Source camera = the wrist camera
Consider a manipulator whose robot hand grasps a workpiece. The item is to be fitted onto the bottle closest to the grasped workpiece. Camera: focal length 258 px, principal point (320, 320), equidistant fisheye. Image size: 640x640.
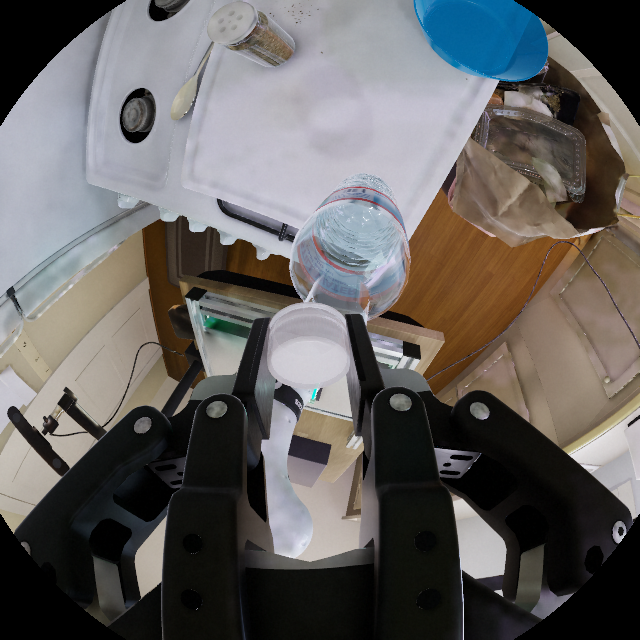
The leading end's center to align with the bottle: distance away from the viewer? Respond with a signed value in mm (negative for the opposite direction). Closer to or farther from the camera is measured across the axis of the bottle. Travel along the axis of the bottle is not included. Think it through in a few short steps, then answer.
Leading end at (308, 333), bottle at (333, 320)
Gap along the axis ≈ 8.2 mm
Pushed straight on, it lands at (313, 319)
Its miss has a component of 5.3 px away from the viewer
Scale that way ≈ 2.03 px/mm
Offset = 5.3 / 2.03 = 2.6 mm
Answer: -2.6
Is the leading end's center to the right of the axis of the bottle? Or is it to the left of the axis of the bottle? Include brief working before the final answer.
Leading end at (308, 333), bottle at (333, 320)
Gap along the axis ≈ 8.2 mm
Pushed straight on, it lands at (313, 319)
Its miss has a component of 19.2 px to the left
Scale that way ≈ 2.69 px/mm
Offset = 19.2 / 2.69 = 7.1 mm
Answer: Left
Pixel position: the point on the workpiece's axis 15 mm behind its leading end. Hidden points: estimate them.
(309, 367)
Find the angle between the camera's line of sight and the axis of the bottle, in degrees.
41 deg
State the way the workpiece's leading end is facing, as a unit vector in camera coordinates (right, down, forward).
[-0.05, -0.66, 0.75]
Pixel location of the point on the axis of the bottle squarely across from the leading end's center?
(329, 335)
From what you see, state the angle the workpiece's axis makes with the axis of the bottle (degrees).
15 deg
